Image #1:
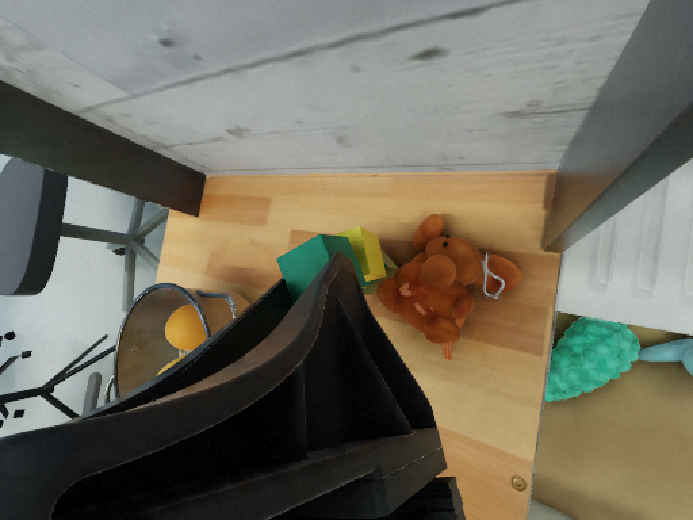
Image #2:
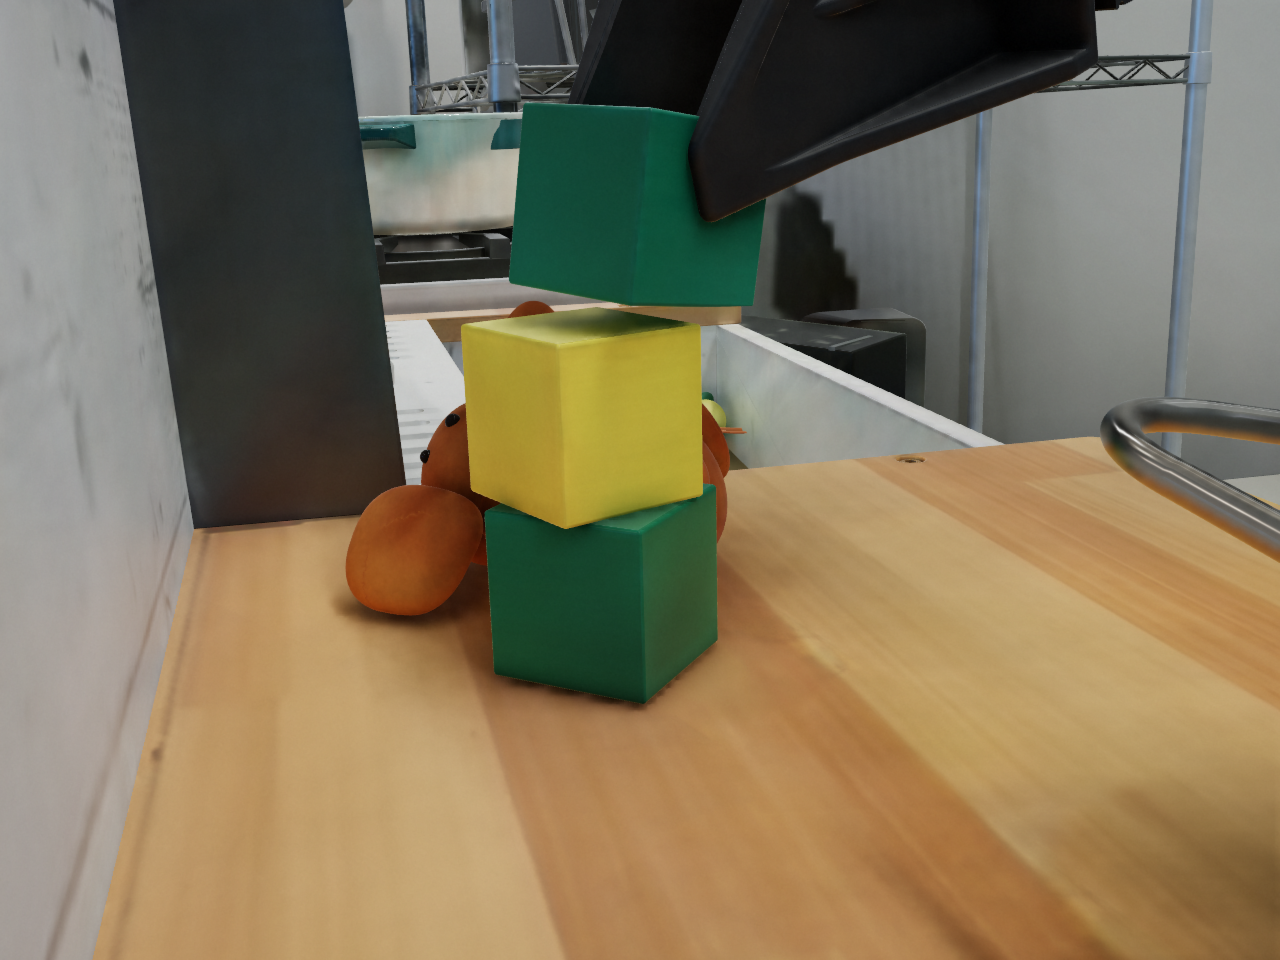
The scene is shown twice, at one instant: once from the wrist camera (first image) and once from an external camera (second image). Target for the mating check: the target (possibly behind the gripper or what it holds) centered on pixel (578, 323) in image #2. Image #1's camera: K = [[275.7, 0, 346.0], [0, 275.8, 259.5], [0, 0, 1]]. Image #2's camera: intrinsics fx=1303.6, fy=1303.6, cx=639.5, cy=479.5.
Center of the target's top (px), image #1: (342,255)
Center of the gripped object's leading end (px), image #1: (336,270)
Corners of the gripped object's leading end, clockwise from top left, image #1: (308,257), (347,236), (368,285), (326,304)
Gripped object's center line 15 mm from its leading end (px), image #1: (322,272)
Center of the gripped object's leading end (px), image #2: (631,296)
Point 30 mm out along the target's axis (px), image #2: (571,134)
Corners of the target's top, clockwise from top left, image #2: (457,323), (597,305), (703,323), (556,345)
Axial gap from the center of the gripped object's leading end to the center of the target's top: 3.9 mm
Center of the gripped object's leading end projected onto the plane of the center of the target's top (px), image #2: (631,320)
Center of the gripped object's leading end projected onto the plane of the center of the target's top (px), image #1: (340,271)

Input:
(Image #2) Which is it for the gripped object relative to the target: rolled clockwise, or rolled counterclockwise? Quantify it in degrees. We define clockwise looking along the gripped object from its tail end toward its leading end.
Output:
9° counterclockwise

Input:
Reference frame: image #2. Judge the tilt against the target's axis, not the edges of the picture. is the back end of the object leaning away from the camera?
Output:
yes

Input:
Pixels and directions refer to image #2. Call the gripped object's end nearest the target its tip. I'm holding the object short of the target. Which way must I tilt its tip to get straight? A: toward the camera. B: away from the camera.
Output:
B

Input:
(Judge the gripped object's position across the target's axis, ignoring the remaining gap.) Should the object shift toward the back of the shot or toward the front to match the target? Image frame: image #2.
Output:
Toward the front

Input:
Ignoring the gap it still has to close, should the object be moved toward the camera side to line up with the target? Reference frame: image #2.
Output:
Yes

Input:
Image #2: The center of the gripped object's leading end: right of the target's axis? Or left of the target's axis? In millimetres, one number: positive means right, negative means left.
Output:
8.7

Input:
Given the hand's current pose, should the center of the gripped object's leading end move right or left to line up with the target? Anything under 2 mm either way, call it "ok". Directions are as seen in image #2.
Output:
Left

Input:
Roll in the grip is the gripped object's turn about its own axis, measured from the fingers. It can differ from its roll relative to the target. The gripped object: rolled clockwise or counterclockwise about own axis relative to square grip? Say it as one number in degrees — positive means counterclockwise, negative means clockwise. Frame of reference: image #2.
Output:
3
